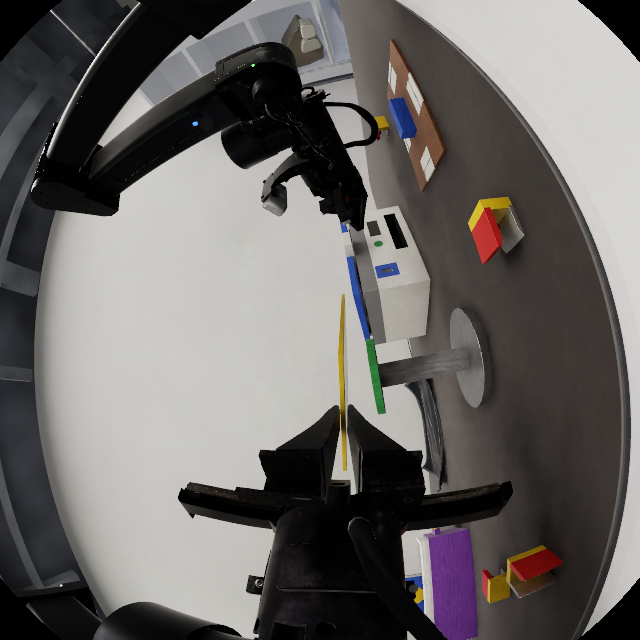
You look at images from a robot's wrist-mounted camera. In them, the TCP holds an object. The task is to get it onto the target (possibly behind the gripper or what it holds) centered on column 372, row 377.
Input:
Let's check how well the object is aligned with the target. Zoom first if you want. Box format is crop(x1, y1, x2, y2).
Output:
crop(170, 270, 440, 540)
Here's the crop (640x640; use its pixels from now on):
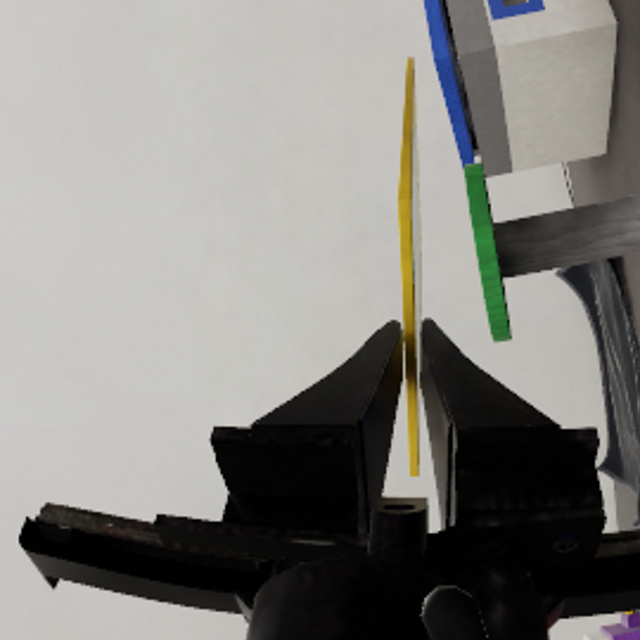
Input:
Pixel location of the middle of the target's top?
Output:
[480, 253]
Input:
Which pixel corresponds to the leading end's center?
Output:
[418, 240]
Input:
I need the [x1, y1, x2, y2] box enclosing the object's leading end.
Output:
[410, 57, 421, 477]
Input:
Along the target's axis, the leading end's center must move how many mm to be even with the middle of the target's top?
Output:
21 mm
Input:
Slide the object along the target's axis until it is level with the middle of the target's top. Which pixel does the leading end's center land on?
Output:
[474, 230]
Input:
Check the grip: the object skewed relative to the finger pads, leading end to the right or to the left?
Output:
Right
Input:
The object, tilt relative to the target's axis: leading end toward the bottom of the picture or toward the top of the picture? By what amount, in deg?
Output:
Down, 8.0°
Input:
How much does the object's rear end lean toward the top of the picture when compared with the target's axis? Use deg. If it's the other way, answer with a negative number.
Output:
8.0
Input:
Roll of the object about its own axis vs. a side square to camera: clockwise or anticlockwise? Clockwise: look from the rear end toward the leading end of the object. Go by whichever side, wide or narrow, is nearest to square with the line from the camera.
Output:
Clockwise
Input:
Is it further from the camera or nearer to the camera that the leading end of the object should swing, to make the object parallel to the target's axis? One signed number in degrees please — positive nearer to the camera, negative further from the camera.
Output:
6.2
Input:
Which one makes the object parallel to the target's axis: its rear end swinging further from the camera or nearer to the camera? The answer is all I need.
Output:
Further
